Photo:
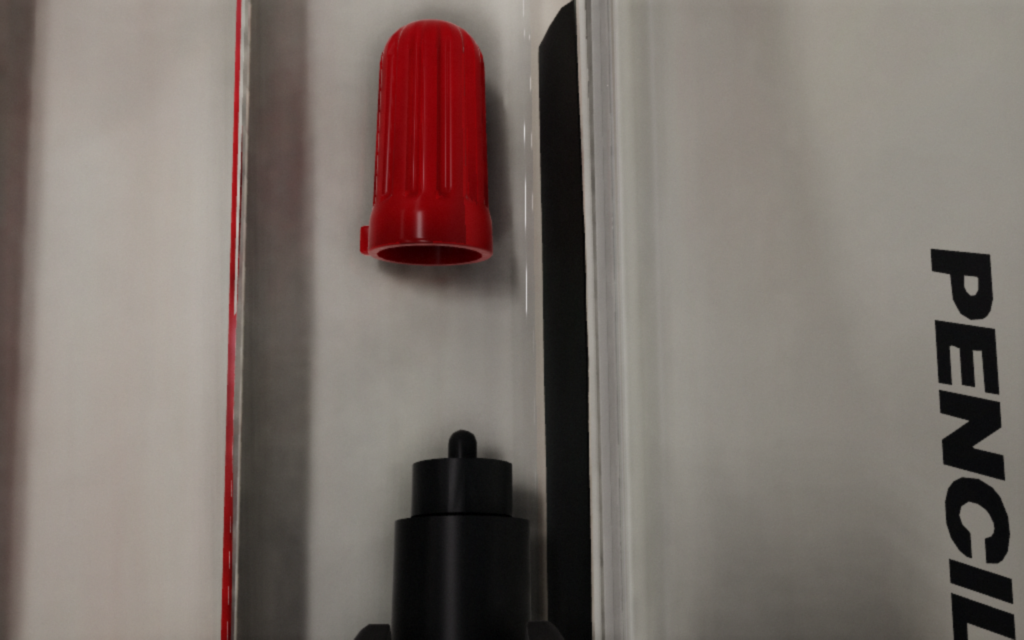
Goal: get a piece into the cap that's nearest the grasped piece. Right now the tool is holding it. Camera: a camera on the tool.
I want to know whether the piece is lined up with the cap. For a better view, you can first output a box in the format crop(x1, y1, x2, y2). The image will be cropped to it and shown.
crop(160, 60, 740, 640)
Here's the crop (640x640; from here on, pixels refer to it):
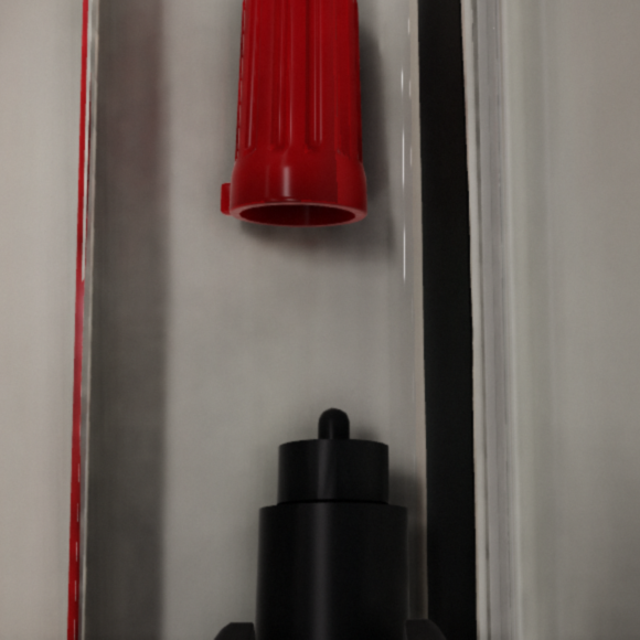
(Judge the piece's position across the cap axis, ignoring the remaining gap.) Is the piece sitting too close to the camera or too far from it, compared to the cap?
Too close
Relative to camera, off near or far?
Near
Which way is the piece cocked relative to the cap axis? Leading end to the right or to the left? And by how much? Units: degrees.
0°
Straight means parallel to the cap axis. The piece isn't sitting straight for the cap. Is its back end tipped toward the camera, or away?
Toward
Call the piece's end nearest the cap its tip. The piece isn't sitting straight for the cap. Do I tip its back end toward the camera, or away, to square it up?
Away
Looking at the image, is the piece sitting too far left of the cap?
No
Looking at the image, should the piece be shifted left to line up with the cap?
Yes
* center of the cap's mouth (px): (297,215)
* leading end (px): (334,407)
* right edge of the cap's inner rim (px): (355,216)
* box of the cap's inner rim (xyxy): [239, 204, 354, 225]
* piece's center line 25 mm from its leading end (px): (332,618)
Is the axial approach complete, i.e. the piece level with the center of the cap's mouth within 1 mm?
no
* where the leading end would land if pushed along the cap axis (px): (335,212)
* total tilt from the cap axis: 12°
